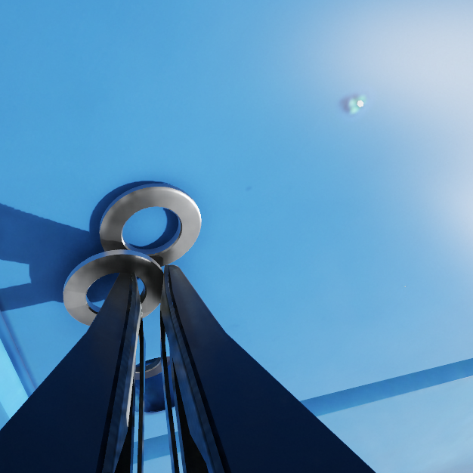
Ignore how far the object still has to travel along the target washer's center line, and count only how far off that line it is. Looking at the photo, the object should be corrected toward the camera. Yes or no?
Yes
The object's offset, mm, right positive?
-14.0 mm
